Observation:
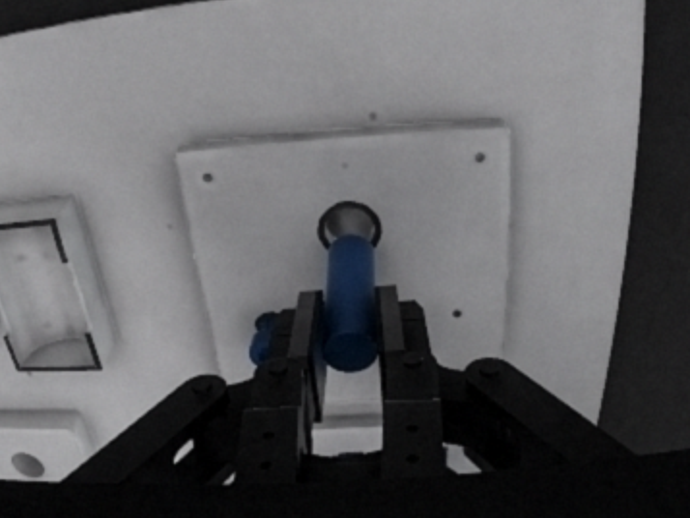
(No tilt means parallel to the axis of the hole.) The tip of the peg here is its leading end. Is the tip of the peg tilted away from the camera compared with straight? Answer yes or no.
no
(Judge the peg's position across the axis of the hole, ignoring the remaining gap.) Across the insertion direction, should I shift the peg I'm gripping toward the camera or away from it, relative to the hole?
I should shift it toward the camera.
